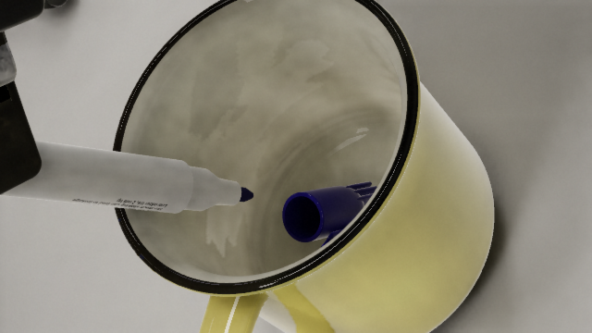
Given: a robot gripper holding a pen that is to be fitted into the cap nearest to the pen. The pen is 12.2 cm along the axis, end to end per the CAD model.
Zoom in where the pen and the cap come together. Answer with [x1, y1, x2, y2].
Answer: [160, 90, 340, 270]
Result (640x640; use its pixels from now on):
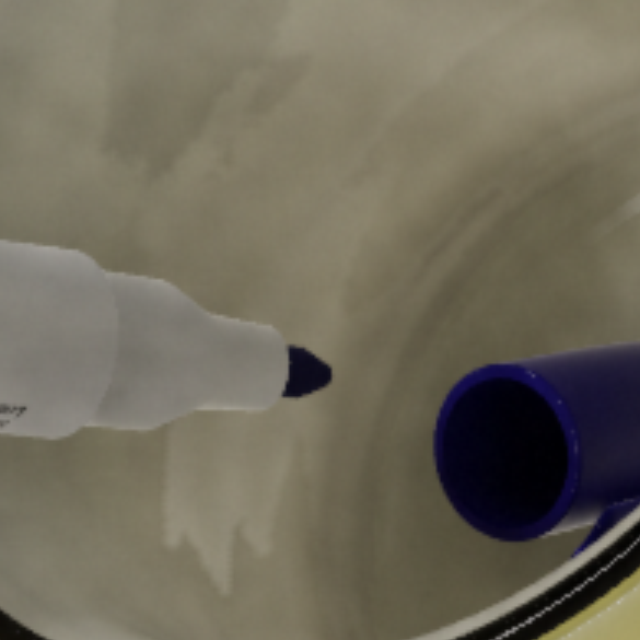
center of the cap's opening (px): (505, 453)
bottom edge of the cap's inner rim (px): (520, 528)
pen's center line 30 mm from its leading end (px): (44, 342)
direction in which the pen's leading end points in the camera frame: [0.72, 0.11, 0.68]
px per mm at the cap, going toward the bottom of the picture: 11.5
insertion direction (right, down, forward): [0.57, -0.09, 0.81]
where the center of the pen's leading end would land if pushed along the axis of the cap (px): (420, 359)
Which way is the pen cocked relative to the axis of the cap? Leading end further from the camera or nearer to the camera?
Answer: nearer
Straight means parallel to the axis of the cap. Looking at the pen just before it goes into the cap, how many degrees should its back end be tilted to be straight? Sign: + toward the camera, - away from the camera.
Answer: +10°
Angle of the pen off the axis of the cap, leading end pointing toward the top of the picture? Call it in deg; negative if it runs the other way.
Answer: -13
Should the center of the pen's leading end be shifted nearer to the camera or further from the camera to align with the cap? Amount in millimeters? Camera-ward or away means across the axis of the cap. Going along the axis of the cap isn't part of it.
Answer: nearer, 6.9 mm
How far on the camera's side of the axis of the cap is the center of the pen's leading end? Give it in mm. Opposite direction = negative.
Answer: -6.9
